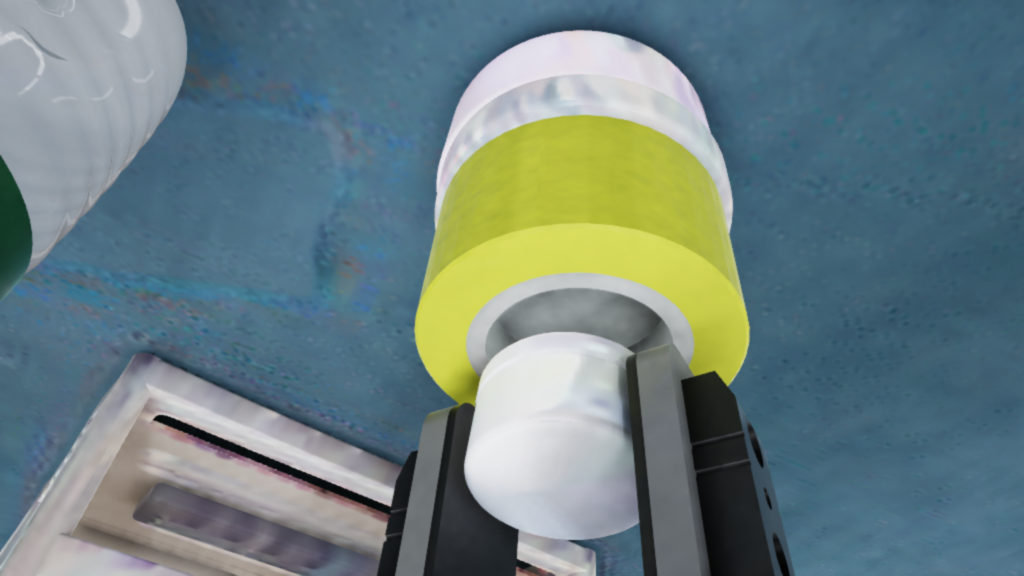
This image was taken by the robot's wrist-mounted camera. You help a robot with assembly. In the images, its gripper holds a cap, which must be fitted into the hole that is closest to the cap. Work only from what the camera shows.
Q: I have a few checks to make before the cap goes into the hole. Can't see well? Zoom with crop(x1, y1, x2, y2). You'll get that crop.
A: crop(390, 176, 790, 576)
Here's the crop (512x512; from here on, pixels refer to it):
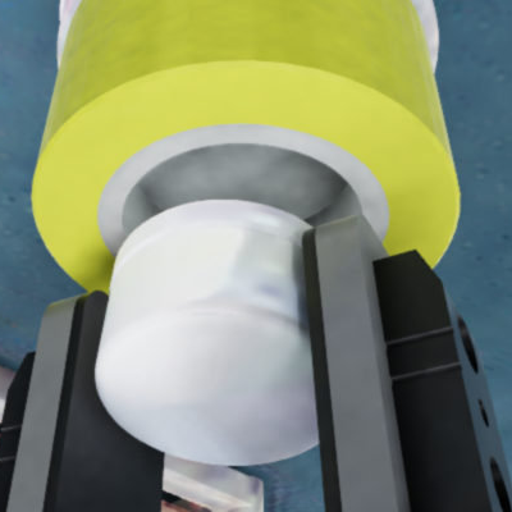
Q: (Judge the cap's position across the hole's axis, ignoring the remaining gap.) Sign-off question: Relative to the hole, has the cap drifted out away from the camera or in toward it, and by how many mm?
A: Out away from the camera, 4 mm
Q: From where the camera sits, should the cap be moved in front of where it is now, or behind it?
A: in front
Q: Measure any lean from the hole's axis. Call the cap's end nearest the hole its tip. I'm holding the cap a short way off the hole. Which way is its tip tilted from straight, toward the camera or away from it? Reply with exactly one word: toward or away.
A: away
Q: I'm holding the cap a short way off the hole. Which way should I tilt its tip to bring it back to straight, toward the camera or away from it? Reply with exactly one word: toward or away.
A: toward
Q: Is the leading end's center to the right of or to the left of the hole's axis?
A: Left
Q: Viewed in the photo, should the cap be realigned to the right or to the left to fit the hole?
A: Right
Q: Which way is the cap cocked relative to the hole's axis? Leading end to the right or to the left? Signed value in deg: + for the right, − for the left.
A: 1
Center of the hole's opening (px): [240, 225]
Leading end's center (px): [227, 277]
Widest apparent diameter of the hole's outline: 240 px
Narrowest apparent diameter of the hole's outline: 150 px
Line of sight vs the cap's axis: 48 degrees
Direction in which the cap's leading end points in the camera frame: [0.10, -0.64, 0.76]
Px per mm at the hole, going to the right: 7.5
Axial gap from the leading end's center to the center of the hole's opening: 5 mm
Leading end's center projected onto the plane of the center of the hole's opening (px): [228, 245]
